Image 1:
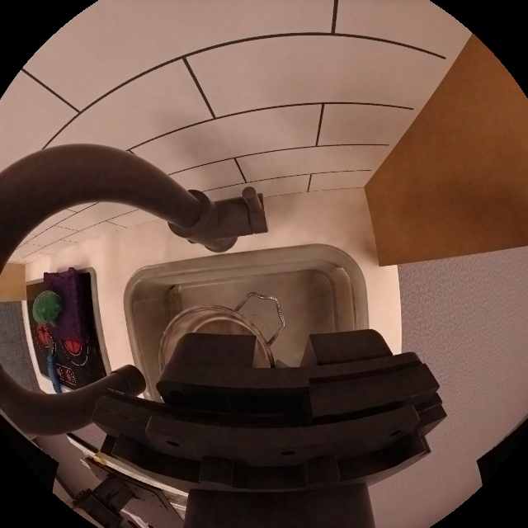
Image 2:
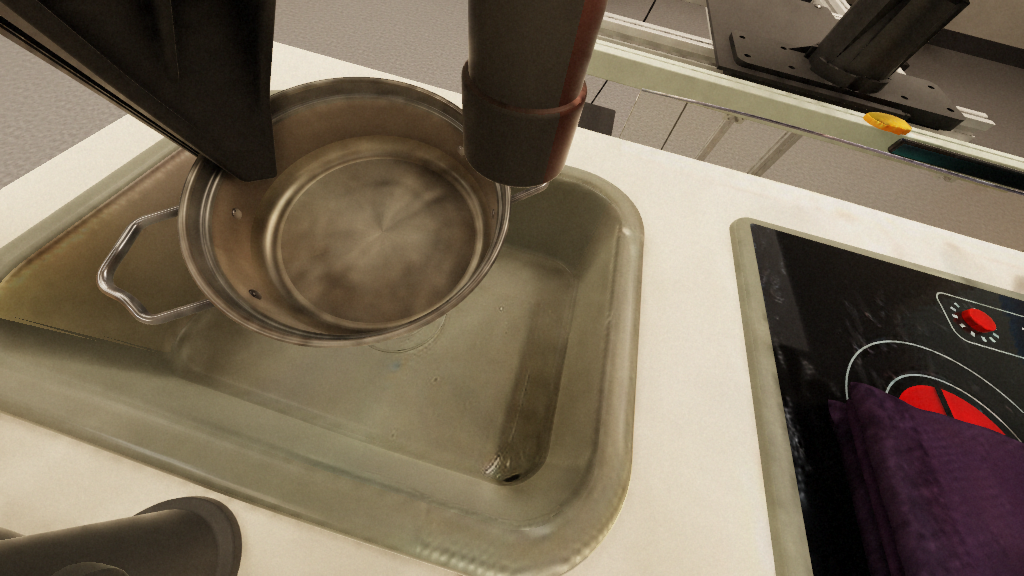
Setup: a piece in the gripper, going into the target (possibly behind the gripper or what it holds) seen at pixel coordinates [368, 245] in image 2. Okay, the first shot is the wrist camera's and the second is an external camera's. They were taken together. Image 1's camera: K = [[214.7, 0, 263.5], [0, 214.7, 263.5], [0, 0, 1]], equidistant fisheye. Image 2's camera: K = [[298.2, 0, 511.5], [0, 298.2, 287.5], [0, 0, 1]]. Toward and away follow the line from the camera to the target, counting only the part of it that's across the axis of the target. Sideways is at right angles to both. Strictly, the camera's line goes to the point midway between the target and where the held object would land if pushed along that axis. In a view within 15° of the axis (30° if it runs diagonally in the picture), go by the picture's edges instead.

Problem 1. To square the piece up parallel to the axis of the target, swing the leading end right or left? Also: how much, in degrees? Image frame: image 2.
4 degrees left

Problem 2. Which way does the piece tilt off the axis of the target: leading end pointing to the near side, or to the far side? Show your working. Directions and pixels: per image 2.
If it were straight, the piece would be seen about 41° from end-on
It's seen about 32° from end-on
Its back end leans 41 - 32 = 9° to the near side, so its leading end points to the far side
Answer: Far side
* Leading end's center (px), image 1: (224, 362)
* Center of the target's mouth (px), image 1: (233, 355)
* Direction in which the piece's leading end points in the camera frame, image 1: [0.20, 0.21, 0.96]
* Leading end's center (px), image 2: (383, 233)
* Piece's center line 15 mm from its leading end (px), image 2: (372, 214)
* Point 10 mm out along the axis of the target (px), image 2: (360, 230)
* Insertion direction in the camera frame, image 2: [-0.12, 0.48, 0.87]
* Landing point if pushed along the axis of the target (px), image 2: (387, 244)
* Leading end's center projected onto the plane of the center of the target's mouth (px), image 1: (226, 359)
